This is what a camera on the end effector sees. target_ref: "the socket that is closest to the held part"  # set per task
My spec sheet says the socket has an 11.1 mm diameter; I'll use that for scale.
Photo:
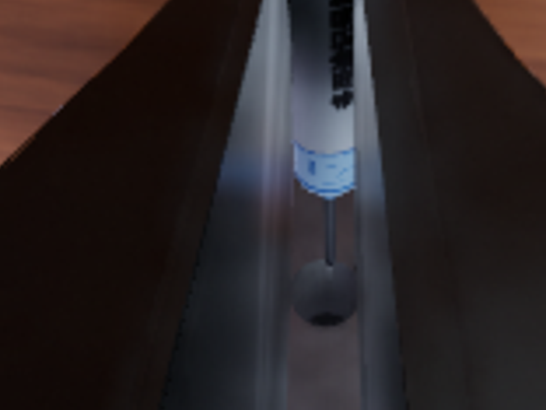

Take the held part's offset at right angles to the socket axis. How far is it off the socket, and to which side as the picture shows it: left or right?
0.9 mm to the right

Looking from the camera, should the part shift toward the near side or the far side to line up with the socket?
Near side

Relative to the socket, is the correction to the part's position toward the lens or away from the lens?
Toward the lens

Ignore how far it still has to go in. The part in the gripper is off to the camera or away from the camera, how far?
Away from the camera, 3.8 mm.

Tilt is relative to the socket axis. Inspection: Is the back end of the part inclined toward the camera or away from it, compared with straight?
The back end is inclined 12.4° away from the camera.
